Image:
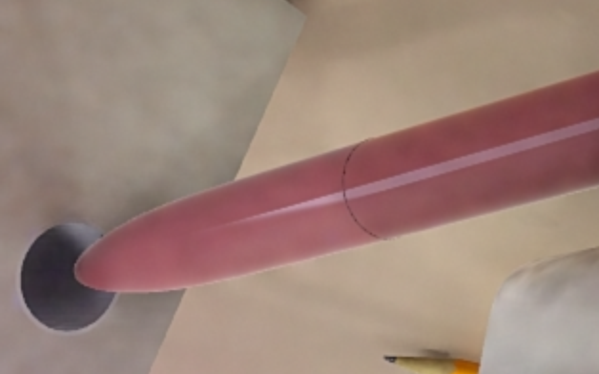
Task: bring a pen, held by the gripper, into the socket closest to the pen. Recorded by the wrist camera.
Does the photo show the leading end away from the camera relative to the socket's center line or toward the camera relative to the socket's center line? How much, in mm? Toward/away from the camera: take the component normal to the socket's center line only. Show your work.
Leading end at (86, 271), socket at (70, 276)
Gap along the axis ≈ 0.9 mm
Pushed straight in, it lands at (81, 271)
Its miss has a component of 10.8 px away from the camera
Scale that way ≈ 7.63 px/mm
Offset = 10.8 / 7.63 = 1.4 mm
Answer: away, 1.4 mm

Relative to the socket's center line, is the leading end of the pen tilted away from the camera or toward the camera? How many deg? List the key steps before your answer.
If it were straight, the pen would be seen about 33° from end-on
It's seen about 31° from end-on
Its rear end leans 33 - 31 = 2° toward the camera, so its leading end points away from the camera
Answer: away, 2 deg

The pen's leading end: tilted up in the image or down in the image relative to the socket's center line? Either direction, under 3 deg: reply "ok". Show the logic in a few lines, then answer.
Leading end at (86, 271)
50 mm back along its center line: (352, 197)
If it were straight, that would be at (373, 264)
The difference has a component of 67.1 px up in the image
At about 9.93 px/mm, that's 67.1 / 9.93 = 6.8 mm
Its rear end leans asin(6.8 / 50) = 8° that way, so its leading end points down in the image
Answer: down

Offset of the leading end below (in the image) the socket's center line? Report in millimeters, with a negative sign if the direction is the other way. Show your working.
Leading end at (86, 271), socket at (70, 276)
Gap along the axis ≈ 0.9 mm
Pushed straight in, it lands at (81, 271)
Its miss has a component of 5.3 px up in the image
Scale that way ≈ 8.46 px/mm
Offset = 5.3 / 8.46 = 0.6 mm
Answer: -0.6

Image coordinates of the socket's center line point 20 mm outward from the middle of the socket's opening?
(174, 274)

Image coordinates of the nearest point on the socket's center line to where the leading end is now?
(75, 276)

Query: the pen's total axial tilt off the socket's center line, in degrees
8 deg
